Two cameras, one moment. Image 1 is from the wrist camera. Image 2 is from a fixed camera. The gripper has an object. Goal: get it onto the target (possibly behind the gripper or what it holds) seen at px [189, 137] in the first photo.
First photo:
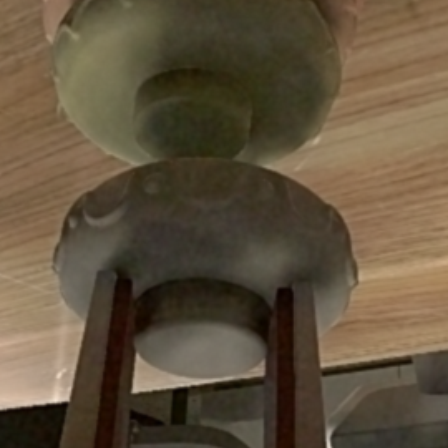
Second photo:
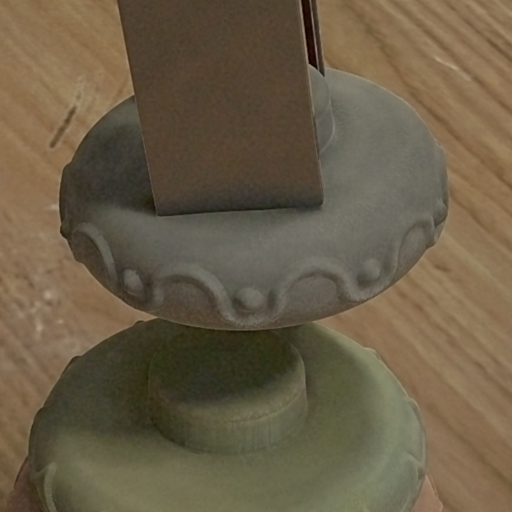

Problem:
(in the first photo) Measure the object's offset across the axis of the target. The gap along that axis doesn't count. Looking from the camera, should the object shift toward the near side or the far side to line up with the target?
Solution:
Near side
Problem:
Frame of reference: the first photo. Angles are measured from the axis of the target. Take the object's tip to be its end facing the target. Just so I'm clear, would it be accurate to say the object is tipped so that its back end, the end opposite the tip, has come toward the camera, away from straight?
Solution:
Yes
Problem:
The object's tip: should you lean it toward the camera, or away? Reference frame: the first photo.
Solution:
toward
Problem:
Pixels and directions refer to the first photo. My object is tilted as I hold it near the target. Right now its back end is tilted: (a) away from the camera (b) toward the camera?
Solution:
b
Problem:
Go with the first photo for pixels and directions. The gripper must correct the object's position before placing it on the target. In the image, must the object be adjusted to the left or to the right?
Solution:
To the left
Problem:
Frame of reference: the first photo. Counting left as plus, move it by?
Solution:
5.3 mm
